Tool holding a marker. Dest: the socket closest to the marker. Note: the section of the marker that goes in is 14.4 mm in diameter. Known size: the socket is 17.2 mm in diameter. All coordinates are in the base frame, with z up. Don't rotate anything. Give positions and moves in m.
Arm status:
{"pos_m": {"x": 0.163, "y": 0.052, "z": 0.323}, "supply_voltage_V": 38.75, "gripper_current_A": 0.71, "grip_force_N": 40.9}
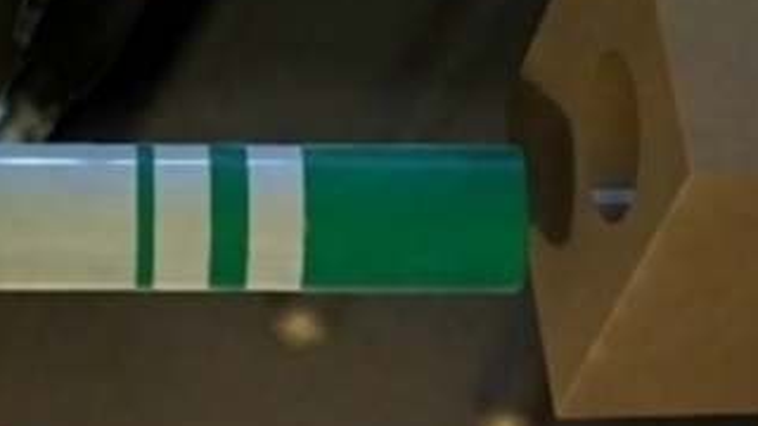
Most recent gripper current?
0.71 A
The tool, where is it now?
{"x": 0.163, "y": 0.052, "z": 0.323}
